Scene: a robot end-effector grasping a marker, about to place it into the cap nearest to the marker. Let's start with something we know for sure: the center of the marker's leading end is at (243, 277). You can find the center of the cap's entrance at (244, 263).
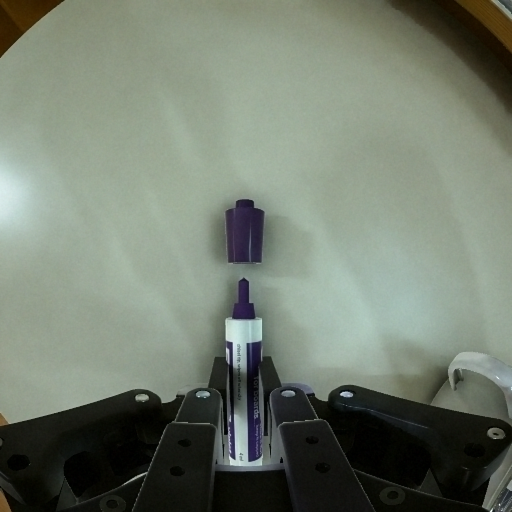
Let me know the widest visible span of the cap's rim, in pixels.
24
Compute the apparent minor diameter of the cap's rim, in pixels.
1
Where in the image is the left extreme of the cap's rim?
(232, 263)
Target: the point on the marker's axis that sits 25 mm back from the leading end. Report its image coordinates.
(243, 330)
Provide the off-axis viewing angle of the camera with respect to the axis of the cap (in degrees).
87
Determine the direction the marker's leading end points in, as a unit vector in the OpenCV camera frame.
[0.00, -0.99, 0.15]
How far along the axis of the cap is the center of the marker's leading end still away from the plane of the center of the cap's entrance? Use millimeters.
6.4 mm
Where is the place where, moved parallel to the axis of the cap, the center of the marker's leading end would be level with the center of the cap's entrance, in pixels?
(243, 263)
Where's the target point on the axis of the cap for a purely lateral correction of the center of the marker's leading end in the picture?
(244, 277)
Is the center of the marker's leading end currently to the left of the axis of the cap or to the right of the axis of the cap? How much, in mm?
0.5 mm left
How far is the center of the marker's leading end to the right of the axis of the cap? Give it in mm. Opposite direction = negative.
-0.5
